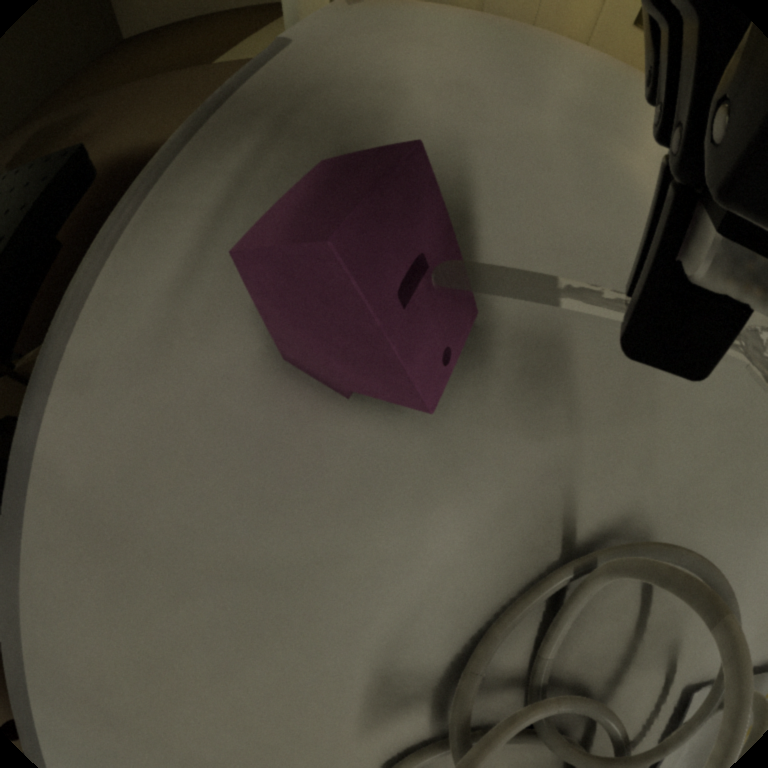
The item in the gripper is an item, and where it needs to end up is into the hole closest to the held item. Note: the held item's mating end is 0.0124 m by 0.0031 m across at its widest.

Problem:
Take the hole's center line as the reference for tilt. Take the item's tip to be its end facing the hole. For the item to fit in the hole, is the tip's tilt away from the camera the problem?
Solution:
No
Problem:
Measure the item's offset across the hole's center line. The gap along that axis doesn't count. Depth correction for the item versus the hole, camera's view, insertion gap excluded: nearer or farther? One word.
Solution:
nearer
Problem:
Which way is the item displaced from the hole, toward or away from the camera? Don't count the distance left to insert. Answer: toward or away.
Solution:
away
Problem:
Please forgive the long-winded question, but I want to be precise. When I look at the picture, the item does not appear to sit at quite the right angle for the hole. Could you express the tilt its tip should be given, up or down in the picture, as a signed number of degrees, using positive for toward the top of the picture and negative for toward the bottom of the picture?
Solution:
-5°
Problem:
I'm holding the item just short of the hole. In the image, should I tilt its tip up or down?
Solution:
Down
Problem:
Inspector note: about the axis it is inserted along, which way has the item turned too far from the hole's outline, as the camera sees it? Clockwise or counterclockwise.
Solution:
clockwise
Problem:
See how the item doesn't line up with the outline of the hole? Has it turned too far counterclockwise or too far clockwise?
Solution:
clockwise
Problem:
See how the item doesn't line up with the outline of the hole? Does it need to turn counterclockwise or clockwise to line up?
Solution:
counterclockwise
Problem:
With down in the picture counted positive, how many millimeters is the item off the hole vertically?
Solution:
-1.9 mm
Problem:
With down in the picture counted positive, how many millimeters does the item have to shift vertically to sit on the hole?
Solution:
1.9 mm
